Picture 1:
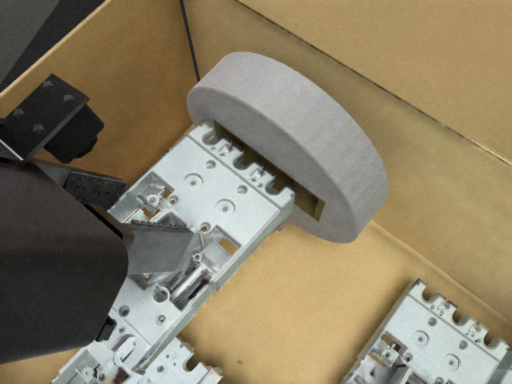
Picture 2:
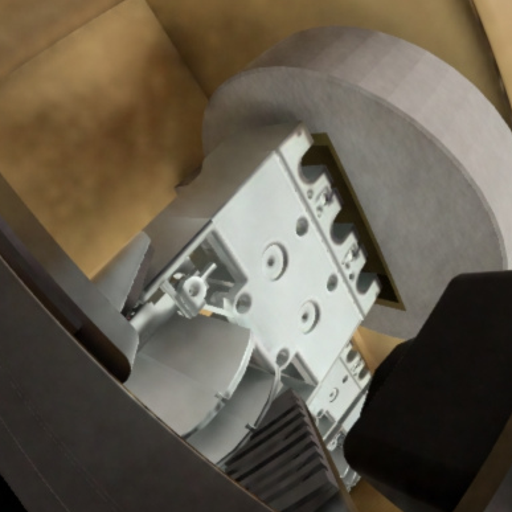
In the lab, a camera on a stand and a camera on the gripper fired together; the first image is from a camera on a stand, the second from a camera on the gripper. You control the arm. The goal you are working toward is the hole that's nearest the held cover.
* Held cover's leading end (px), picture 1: (248, 166)
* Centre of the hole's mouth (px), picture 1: (267, 171)
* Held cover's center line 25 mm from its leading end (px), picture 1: (221, 193)
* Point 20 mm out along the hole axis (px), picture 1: (246, 194)
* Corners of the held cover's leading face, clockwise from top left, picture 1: (203, 118), (297, 191), (291, 212), (206, 145)
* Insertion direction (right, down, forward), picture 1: [0.64, -0.72, 0.26]
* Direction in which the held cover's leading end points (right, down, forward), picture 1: [0.65, -0.68, 0.35]
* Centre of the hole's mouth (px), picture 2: (333, 229)
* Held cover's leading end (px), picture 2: (311, 213)
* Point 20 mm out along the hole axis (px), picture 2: (302, 266)
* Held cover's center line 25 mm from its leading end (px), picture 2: (274, 261)
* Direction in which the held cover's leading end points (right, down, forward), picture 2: [0.60, -0.59, 0.54]
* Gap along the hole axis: 0.0044 m
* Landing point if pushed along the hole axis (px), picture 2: (318, 205)
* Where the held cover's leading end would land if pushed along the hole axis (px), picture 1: (252, 161)
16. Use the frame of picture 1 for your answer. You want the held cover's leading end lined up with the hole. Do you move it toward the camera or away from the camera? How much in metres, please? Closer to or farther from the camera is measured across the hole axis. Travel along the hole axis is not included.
0.0047 m toward
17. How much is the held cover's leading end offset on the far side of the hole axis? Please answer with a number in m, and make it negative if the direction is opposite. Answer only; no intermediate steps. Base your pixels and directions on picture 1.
0.0047
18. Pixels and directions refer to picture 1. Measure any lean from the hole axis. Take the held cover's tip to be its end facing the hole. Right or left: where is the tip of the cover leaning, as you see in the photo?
right
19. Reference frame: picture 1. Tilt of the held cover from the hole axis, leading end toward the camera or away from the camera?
Away
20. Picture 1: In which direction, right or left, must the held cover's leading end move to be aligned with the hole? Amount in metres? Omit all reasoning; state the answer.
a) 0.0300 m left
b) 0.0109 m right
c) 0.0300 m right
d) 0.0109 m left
b
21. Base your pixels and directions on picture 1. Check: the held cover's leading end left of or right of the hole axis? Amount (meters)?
0.0109 m left
